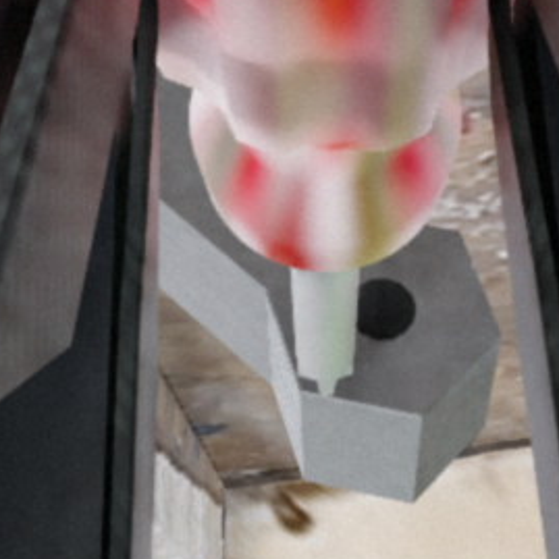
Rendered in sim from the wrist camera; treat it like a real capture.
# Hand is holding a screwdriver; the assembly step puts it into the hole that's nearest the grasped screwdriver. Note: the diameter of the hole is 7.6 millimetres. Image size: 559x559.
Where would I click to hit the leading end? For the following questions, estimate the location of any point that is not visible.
(325, 376)
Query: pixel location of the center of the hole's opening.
(381, 309)
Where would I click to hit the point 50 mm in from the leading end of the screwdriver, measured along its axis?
(325, 247)
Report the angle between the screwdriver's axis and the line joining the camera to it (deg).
12°
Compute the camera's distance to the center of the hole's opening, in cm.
21.3 cm
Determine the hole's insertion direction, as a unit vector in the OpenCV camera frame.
[0.06, 0.51, 0.86]
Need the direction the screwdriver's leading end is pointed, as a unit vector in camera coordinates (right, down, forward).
[0.06, 0.34, 0.94]
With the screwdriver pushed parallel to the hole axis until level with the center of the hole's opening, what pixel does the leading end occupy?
(325, 381)
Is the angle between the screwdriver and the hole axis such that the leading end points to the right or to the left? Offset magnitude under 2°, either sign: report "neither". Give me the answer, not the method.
neither
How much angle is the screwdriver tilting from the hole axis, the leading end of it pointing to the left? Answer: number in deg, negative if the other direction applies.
1
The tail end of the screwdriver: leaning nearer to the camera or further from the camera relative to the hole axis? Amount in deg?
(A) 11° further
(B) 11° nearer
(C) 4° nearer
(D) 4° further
B
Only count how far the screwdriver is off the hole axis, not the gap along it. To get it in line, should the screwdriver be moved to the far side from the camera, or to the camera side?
To the far side from the camera, 9 mm.
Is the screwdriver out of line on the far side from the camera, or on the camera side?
On the camera side, 9 mm.
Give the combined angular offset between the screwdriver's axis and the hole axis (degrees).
11°
